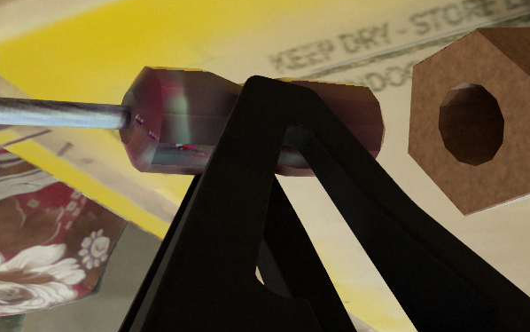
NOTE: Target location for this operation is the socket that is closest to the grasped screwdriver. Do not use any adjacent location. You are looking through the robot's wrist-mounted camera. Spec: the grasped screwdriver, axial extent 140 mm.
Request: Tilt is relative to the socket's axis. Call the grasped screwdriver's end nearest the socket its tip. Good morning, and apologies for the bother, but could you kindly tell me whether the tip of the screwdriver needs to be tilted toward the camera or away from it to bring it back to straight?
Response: Away

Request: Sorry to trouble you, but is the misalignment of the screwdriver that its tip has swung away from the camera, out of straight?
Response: No

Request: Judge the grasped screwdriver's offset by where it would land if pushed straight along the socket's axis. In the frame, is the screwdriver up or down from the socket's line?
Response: It's up from the line in the frame.

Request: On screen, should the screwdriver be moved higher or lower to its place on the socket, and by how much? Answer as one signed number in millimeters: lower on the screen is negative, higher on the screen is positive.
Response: -2.0 mm

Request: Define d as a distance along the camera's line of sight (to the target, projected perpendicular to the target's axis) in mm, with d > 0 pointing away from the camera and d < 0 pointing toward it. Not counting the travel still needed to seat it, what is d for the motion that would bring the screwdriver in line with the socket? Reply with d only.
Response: -1.4

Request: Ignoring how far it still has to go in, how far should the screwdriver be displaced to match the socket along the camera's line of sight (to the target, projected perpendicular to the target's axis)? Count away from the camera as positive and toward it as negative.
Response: -1.4 mm

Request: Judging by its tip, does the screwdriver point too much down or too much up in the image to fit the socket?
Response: down
